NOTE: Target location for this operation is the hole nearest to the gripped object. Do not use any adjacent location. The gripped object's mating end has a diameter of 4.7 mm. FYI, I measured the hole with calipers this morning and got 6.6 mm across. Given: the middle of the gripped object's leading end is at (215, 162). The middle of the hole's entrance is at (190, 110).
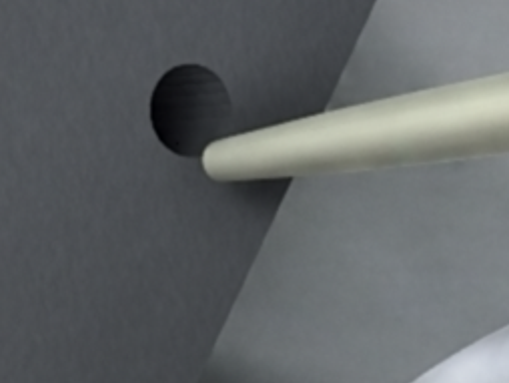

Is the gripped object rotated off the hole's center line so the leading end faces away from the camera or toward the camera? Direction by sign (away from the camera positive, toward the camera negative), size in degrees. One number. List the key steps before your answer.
If it were straight, the gripped object would be seen about 30° from end-on
It's seen about 36° from end-on
Its back end leans 36 - 30 = 6° away from the camera, so its leading end points toward the camera
So: -6
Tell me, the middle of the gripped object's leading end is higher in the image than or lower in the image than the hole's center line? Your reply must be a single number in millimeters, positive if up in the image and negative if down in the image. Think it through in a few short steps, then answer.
Leading end at (215, 162), hole at (190, 110)
Gap along the axis ≈ 5.1 mm
Pushed straight in, it lands at (179, 164)
Its miss has a component of 53.0 px down in the image
Scale that way ≈ 14.38 px/mm
Offset = 53.0 / 14.38 = 3.7 mm
So: -3.7
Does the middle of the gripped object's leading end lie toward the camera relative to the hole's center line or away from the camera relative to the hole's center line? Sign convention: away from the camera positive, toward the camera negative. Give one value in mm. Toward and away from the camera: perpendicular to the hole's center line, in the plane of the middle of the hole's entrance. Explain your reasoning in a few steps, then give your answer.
Leading end at (215, 162), hole at (190, 110)
Gap along the axis ≈ 5.1 mm
Pushed straight in, it lands at (179, 164)
Its miss has a component of 15.1 px toward the camera
Scale that way ≈ 12.5 px/mm
Offset = 15.1 / 12.5 = 1.2 mm
So: -1.2
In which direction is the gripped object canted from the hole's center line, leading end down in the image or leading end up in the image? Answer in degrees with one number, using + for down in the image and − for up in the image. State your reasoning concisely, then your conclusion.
Leading end at (215, 162)
20 mm back along its center line: (391, 129)
If it were straight, that would be at (368, 152)
The difference has a component of 21.2 px up in the image
At about 15.36 px/mm, that's 21.2 / 15.36 = 1.4 mm
Its back end leans asin(1.4 / 20) = 4° that way, so its leading end points down in the image
So: 4
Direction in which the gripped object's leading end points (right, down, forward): [-0.59, 0.13, 0.80]
